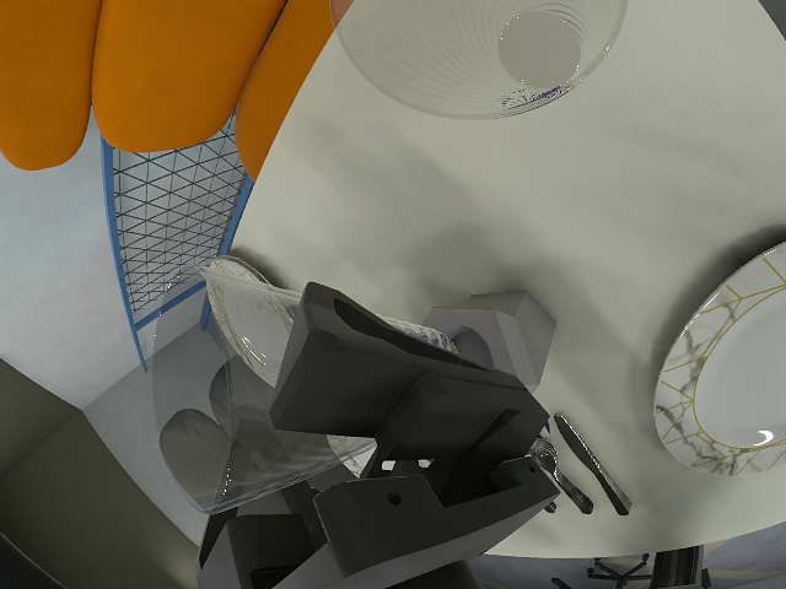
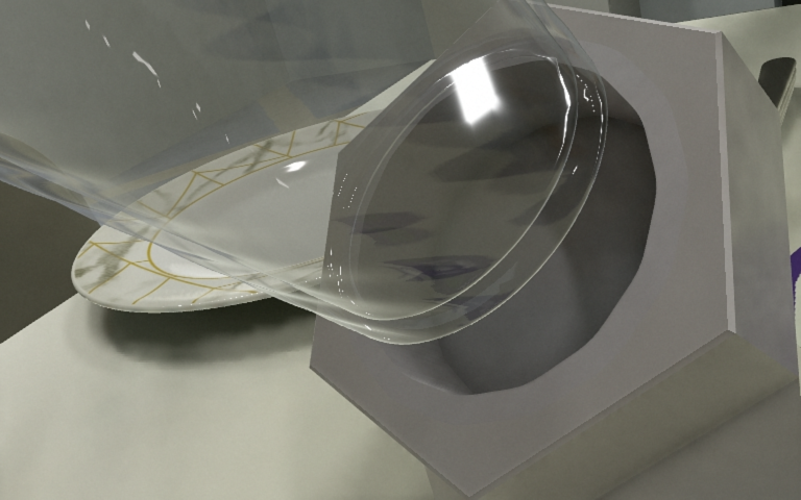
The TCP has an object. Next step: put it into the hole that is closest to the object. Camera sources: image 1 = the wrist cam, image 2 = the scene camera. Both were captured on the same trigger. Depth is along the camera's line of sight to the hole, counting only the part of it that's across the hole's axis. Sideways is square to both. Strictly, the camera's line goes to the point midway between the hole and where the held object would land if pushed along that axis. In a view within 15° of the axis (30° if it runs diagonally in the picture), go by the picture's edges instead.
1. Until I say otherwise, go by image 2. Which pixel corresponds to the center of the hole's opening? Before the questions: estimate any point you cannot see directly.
(486, 220)
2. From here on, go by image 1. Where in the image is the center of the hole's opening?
(450, 373)
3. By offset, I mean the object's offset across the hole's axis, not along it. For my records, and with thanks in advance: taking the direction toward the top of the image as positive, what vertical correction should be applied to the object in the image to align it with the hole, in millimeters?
+1.0 mm
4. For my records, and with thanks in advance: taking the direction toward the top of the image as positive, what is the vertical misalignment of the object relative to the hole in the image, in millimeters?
-1.0 mm
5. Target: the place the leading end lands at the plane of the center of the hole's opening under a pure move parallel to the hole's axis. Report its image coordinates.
(440, 373)
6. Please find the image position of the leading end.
(422, 371)
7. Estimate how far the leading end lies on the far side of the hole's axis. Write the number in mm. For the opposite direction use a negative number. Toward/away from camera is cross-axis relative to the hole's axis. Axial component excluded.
7.9
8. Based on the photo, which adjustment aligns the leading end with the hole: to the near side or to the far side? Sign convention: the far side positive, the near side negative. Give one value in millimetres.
-7.9
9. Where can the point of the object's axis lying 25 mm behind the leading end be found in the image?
(399, 374)
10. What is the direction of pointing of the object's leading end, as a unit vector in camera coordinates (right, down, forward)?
[0.60, 0.12, 0.79]
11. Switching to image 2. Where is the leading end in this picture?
(458, 186)
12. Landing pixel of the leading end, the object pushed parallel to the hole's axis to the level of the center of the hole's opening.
(520, 225)
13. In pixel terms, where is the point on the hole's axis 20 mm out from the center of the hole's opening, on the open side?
(420, 180)
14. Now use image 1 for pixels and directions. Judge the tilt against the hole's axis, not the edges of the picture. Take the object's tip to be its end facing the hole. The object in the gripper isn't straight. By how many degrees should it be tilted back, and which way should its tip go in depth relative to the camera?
10°, tip toward the camera
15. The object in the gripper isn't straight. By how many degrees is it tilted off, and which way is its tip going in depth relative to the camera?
10°, tip away from the camera
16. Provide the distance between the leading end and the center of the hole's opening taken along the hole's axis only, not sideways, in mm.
19.1
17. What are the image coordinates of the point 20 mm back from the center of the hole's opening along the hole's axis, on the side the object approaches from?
(431, 371)
